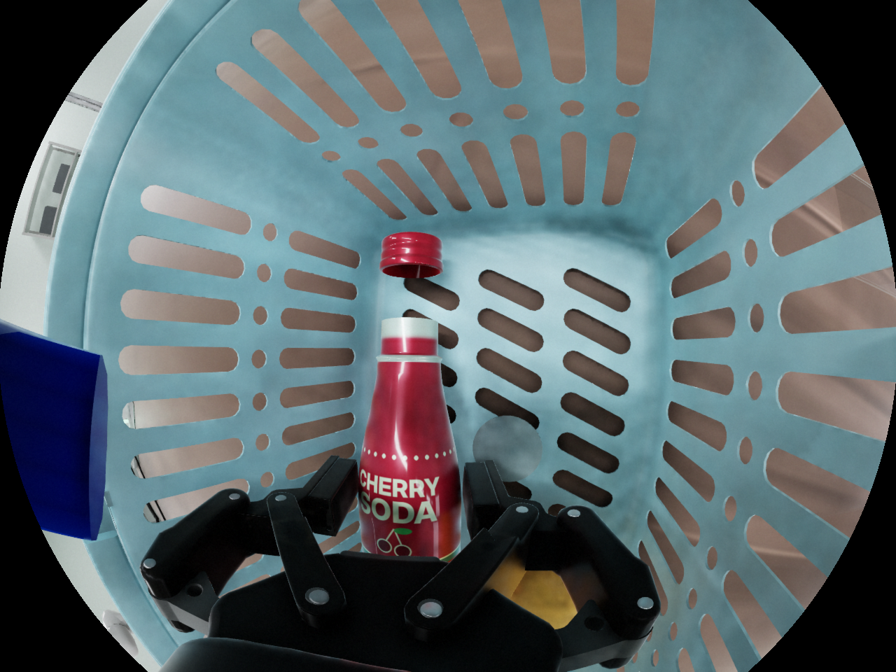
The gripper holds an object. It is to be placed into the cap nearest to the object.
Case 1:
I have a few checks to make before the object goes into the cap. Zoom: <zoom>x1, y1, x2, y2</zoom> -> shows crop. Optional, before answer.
<zoom>260, 220, 580, 540</zoom>
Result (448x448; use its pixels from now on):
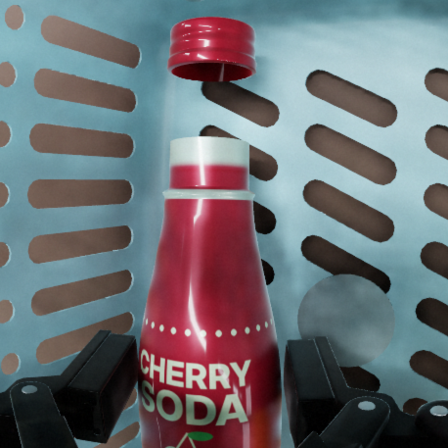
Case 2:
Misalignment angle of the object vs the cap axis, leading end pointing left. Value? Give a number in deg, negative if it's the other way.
-1
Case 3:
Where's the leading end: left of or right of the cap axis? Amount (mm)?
left, 0.1 mm
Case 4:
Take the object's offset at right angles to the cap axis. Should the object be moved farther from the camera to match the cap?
No
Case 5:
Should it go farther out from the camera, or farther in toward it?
Farther in toward the camera, 3.0 mm.
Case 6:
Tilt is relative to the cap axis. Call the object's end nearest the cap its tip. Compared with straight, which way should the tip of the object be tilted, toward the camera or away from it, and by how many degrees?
Toward the camera, 5°
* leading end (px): [209, 143]
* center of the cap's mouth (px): [211, 72]
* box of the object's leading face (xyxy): [170, 136, 249, 149]
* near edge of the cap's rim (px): [212, 62]
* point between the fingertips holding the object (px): [211, 352]
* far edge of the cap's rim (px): [211, 81]
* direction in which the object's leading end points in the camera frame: [0.01, -0.99, 0.11]
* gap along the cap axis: 25.5 mm
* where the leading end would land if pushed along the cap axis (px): [211, 74]
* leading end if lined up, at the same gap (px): [210, 142]
